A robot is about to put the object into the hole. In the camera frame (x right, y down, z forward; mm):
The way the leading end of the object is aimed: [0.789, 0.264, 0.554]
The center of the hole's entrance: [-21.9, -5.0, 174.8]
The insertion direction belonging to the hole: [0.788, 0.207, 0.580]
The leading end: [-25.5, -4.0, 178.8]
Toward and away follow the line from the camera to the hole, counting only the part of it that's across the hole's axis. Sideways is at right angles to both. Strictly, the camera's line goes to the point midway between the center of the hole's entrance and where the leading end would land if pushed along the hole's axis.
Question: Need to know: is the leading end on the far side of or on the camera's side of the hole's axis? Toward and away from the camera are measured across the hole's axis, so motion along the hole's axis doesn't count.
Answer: Far side
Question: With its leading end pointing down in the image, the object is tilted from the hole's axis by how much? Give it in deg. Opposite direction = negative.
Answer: 3
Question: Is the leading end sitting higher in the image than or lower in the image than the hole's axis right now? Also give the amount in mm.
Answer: Lower, 2 mm
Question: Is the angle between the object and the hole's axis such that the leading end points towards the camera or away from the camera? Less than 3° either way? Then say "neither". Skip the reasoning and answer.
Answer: neither
